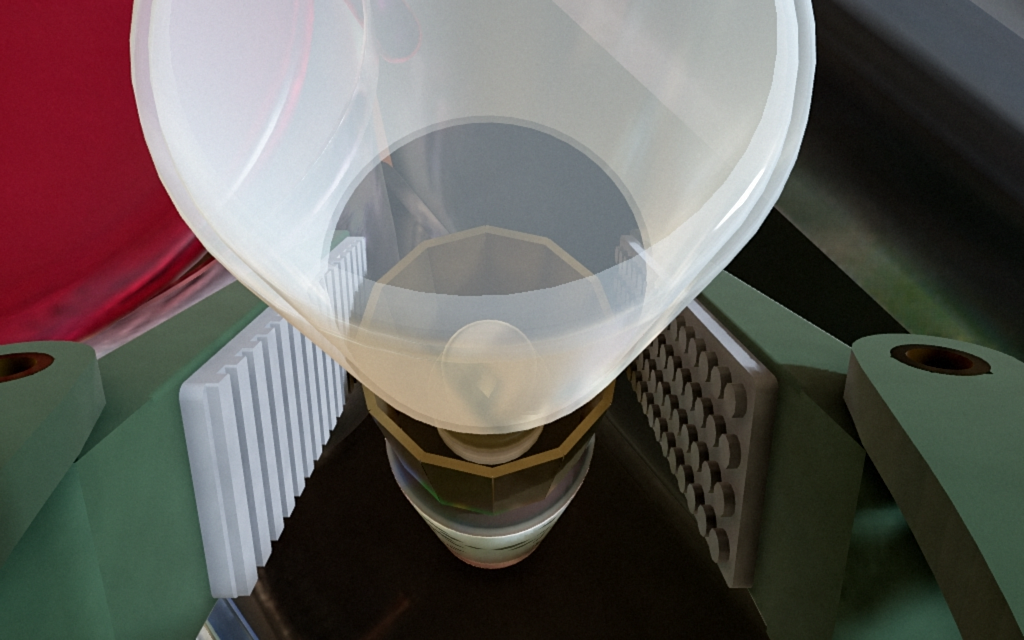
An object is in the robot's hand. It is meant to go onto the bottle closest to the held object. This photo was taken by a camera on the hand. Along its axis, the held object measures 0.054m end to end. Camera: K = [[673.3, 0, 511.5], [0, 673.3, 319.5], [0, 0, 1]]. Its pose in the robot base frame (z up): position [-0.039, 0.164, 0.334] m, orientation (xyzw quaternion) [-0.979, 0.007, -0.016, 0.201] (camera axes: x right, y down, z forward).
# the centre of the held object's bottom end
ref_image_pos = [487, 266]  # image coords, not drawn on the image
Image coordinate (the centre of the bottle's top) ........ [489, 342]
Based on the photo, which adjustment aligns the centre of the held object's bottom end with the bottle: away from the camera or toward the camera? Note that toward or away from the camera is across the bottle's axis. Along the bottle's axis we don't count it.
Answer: toward

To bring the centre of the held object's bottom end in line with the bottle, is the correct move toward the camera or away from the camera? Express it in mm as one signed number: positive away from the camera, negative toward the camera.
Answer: -7.3

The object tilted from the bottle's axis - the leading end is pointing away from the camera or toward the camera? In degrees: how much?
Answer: away, 10°

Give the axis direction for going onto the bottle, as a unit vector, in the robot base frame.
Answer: [0.00, 0.00, -1.00]

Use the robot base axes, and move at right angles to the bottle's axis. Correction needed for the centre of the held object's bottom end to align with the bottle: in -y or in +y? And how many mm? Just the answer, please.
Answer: -y, 7.3 mm

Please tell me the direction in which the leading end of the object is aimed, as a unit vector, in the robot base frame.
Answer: [0.01, 0.17, -0.99]

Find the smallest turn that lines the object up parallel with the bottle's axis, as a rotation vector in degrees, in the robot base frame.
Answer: [-10, 1, 0]

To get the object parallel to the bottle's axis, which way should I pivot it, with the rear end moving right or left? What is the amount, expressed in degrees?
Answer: right, 1°

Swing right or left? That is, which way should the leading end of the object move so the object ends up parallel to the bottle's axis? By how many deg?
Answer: left, 1°
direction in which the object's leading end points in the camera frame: [-0.02, 0.24, 0.97]
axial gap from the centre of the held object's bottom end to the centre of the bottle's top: 11.1 mm
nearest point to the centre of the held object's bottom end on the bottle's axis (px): [488, 313]
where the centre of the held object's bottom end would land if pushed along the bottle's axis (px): [488, 299]
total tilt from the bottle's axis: 10°
